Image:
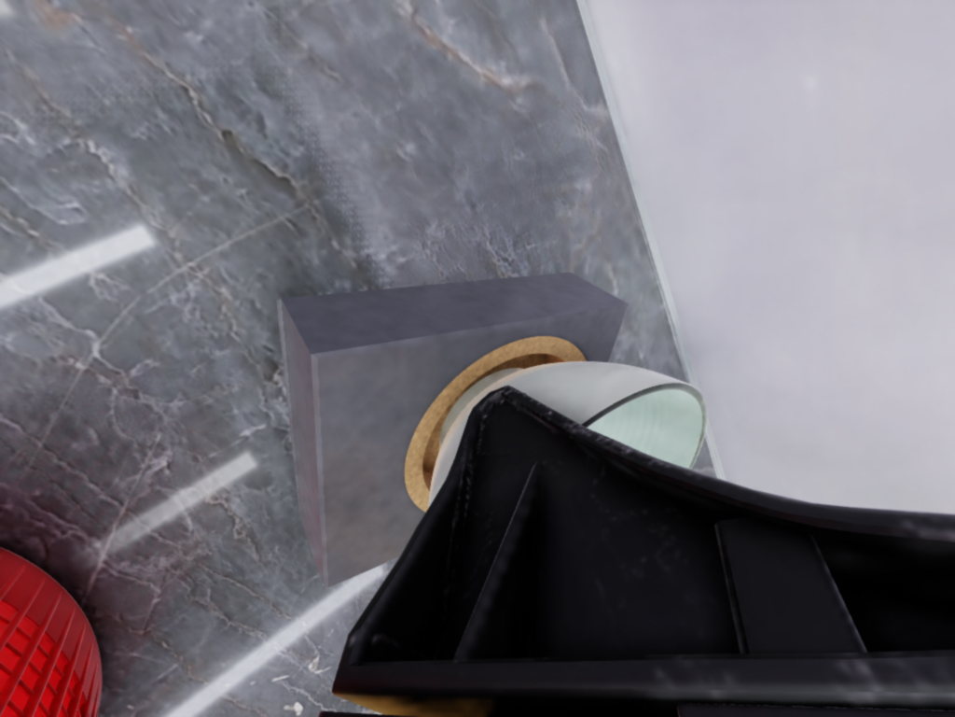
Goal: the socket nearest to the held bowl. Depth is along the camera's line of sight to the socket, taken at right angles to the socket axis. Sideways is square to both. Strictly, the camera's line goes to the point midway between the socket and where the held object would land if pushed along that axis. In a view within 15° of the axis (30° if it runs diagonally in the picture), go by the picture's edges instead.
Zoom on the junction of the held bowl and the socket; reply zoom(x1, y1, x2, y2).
zoom(260, 220, 670, 630)
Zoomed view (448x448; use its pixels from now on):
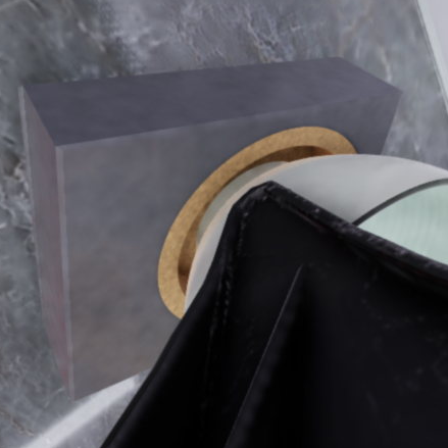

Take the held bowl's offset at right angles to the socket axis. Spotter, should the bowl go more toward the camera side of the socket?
No

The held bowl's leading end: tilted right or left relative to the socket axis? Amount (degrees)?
0 degrees
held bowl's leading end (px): (256,220)
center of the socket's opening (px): (269,233)
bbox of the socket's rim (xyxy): [177, 145, 347, 311]
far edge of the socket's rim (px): (303,270)
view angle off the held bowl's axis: 54 degrees
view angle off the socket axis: 56 degrees
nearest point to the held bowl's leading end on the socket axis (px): (272,237)
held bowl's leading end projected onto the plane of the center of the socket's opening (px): (253,216)
